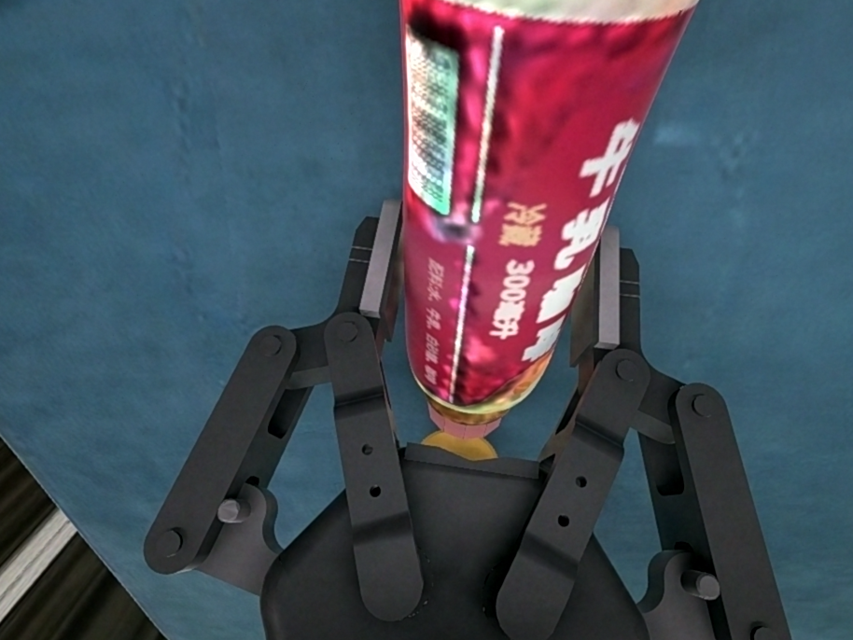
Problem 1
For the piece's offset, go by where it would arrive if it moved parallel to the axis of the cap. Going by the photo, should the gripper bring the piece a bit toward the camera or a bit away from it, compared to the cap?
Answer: A bit toward the camera, 3 mm.

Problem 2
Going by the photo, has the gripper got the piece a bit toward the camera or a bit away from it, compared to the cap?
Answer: A bit away from the camera, 3 mm.

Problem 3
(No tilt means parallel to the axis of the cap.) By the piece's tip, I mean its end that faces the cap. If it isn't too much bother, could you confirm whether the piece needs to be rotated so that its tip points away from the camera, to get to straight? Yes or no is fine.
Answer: No
